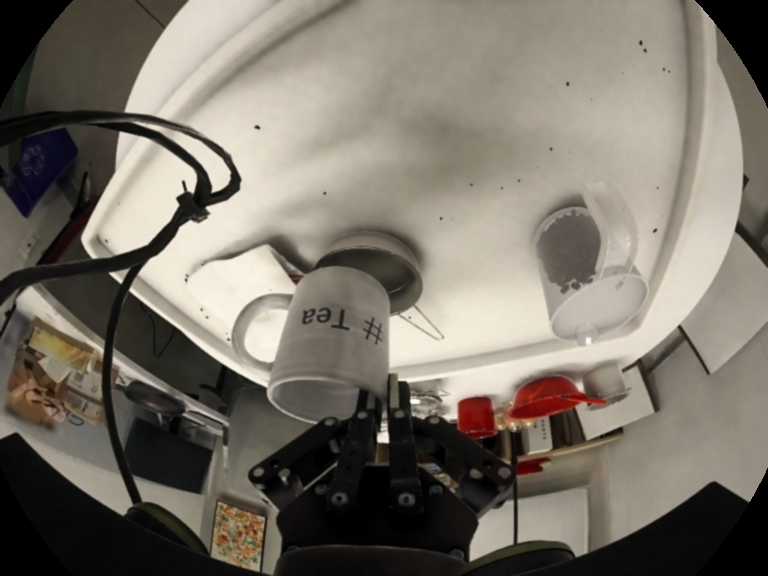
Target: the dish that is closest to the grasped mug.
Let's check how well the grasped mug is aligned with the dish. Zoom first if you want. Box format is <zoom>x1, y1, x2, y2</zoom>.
<zoom>230, 210, 460, 440</zoom>
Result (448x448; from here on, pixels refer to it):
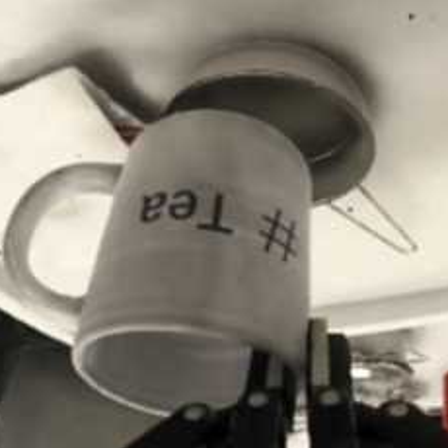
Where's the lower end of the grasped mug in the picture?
(217, 179)
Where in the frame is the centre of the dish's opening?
(265, 152)
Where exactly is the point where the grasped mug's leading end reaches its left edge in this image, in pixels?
(126, 166)
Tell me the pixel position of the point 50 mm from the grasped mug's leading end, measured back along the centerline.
(203, 275)
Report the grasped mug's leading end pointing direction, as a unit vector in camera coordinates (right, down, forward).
[0.01, -0.69, 0.72]
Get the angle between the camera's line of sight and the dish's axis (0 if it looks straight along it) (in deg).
52°
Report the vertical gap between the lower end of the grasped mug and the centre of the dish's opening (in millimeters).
16.2 mm
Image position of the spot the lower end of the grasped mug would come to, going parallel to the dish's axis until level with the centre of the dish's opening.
(222, 150)
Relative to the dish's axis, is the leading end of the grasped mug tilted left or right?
left
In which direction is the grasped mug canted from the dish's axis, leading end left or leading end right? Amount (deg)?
left, 2°
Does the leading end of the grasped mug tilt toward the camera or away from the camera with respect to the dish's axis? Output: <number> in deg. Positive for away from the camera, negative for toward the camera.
+8
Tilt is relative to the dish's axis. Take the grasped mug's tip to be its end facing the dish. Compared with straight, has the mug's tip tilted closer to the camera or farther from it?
Farther from the camera.
